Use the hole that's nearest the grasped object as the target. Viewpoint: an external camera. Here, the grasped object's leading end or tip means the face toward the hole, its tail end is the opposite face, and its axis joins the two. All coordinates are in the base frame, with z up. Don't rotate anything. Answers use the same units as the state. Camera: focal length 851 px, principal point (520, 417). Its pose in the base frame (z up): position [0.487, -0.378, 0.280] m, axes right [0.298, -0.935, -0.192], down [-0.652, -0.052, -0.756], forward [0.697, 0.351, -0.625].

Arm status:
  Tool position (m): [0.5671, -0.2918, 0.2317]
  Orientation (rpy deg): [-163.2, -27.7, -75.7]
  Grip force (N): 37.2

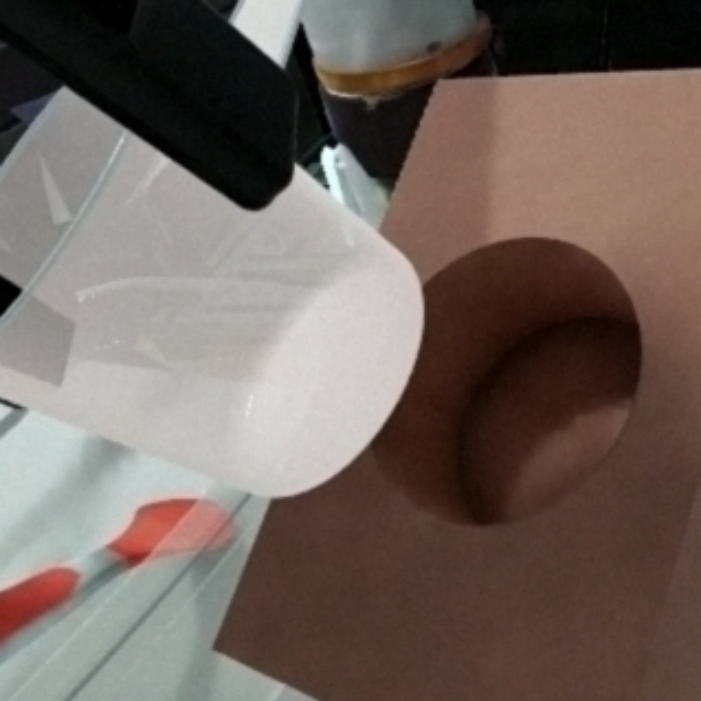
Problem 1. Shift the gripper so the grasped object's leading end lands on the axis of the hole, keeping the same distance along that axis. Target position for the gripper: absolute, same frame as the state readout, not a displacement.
[0.5668, -0.3178, 0.2359]
